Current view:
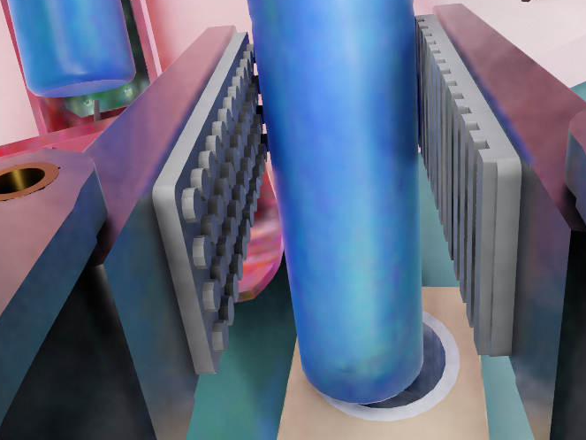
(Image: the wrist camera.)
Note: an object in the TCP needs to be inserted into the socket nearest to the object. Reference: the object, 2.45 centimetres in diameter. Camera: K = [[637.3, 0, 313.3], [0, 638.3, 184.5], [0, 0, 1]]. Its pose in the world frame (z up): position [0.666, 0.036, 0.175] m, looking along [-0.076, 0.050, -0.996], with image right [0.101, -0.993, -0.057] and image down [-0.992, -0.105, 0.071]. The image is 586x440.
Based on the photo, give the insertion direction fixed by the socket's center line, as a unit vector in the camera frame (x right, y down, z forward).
[0.10, 0.83, 0.55]
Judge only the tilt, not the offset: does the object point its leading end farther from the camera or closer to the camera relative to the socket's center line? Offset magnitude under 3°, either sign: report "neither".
Closer
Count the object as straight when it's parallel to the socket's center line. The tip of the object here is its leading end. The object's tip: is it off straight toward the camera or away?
Toward, by 4.9°.
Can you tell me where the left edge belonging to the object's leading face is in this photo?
[303, 365]
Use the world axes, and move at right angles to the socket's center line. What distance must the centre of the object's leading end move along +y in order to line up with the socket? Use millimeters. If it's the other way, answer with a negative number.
-3.9
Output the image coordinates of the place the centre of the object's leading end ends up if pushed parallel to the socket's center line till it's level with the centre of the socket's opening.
[362, 365]
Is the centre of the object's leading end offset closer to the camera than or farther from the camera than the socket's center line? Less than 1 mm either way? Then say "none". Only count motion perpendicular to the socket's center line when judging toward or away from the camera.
Closer
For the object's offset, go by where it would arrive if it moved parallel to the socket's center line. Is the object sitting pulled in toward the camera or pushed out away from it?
Pulled in toward the camera, 2.3 mm.
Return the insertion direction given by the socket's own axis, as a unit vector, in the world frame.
[-0.85, -0.16, -0.50]
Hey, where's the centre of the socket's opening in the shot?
[382, 355]
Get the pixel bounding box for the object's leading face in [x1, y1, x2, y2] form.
[303, 322, 421, 409]
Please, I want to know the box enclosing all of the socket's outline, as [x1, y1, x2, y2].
[320, 310, 445, 408]
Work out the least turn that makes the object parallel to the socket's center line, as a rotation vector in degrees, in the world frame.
[1, -5, 0]
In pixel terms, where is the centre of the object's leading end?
[362, 362]
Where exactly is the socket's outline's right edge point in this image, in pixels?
[445, 352]
